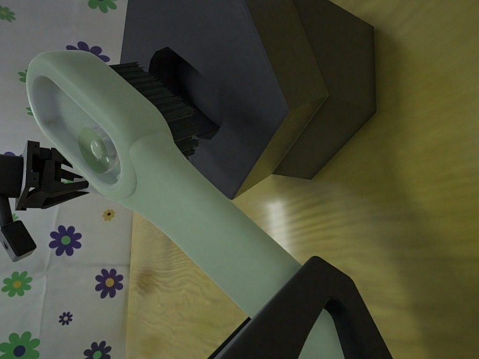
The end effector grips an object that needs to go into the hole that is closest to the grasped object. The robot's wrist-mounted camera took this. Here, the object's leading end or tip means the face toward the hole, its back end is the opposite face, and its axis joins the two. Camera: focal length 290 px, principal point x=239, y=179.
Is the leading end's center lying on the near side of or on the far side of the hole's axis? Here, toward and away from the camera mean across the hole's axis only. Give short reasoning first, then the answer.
Leading end at x=158, y=111, hole at x=183, y=93
Gap along the axis ≈ 23.0 mm
Pushed straight in, it lands at x=193, y=102
Its miss has a component of 8.0 px to the near side
Scale that way ≈ 1.26 px/mm
Offset = 8.0 / 1.26 = 6.3 mm
Answer: near side
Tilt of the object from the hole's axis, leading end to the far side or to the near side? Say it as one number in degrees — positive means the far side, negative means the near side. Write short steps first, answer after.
Leading end at x=158, y=111
30 mm back along its center line: x=100, y=125
If it were straight, that would be at x=97, y=126
The difference has a component of 3.3 px to the near side
At about 1.17 px/mm, that's 3.3 / 1.17 = 2.8 mm
Its back end leans asin(2.8 / 30) = 5° that way, so its leading end points to the far side
Answer: +5
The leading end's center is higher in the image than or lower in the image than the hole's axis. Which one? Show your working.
Leading end at x=158, y=111, hole at x=183, y=93
Gap along the axis ≈ 23.0 mm
Pushed straight in, it lands at x=193, y=102
Its miss has a component of 11.1 px toward the bottom of the picture
Scale that way ≈ 1.98 px/mm
Offset = 11.1 / 1.98 = 5.6 mm
Answer: lower
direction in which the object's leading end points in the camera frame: [0.54, -0.36, 0.76]
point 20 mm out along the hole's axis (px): x=152, y=100
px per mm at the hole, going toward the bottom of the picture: 2.0
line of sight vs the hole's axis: 49°
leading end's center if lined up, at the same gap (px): x=147, y=101
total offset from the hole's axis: 8.4 mm
